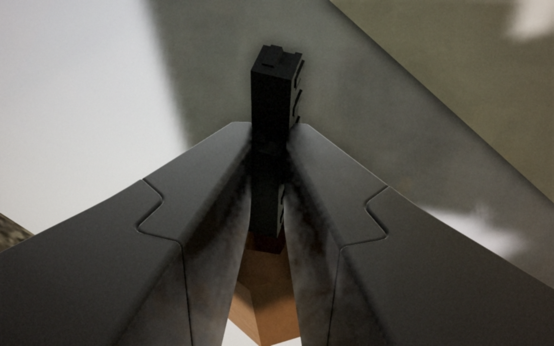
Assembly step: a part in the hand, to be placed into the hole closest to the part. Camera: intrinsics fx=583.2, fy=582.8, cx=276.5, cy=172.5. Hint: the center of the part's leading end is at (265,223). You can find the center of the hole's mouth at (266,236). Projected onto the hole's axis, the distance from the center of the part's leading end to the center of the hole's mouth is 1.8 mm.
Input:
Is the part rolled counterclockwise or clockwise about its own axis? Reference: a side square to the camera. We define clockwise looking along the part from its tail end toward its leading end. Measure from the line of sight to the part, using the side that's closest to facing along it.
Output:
clockwise
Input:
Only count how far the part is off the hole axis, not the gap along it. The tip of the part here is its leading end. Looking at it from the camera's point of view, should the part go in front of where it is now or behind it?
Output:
front
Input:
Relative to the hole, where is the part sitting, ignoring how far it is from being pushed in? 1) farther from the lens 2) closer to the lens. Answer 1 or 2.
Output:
1
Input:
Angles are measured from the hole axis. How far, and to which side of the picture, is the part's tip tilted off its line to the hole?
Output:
5° to the left
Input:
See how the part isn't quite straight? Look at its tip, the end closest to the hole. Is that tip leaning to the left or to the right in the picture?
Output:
Left
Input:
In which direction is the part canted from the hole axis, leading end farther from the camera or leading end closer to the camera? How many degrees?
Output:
farther, 6 degrees
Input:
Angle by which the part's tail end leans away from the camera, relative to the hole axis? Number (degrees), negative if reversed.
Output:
-6
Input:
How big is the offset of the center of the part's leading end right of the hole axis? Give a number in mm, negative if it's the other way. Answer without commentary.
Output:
0
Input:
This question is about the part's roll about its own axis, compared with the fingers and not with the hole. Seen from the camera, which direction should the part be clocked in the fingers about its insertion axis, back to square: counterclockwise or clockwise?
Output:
counterclockwise
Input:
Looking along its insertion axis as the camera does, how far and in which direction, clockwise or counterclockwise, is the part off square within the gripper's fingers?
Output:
It's 16° clockwise off square in the fingers.
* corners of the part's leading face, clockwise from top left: (255,206), (285,214), (276,240), (245,231)
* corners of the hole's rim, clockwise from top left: (251,219), (290,225), (281,254), (241,248)
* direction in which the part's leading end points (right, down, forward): [-0.02, 0.61, 0.79]
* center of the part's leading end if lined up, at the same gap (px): (265,231)
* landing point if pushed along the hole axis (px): (266,228)
